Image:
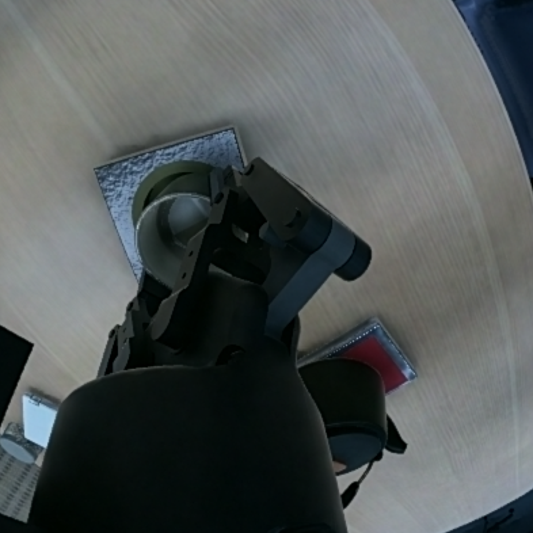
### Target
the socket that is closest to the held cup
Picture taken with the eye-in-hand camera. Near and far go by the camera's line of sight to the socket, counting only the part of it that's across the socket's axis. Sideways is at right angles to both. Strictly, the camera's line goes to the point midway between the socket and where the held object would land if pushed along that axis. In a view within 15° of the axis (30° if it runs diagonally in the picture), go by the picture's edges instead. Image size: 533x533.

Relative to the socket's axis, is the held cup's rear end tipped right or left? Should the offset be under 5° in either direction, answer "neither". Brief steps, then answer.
Leading end at (202, 217)
20 mm back along its center line: (196, 232)
If it were straight, that would be at (196, 231)
The difference has a component of 0.3 px left
At about 1.88 px/mm, that's 0.3 / 1.88 = 0.2 mm
Its rear end leans asin(0.2 / 20) = 1° that way, so its leading end points right
So: neither
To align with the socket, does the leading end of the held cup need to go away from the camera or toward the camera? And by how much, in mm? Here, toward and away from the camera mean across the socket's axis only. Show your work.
Leading end at (202, 217), socket at (189, 219)
Gap along the axis ≈ 2.0 mm
Pushed straight in, it lands at (203, 216)
Its miss has a component of 8.9 px toward the camera
Scale that way ≈ 1.55 px/mm
Offset = 8.9 / 1.55 = 5.7 mm
So: Away, 5.7 mm
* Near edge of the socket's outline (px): (209, 177)
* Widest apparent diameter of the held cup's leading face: 94 px
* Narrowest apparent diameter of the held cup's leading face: 86 px
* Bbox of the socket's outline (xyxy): [142, 172, 237, 262]
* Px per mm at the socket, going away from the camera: 1.5
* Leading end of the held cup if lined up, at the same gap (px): (188, 221)
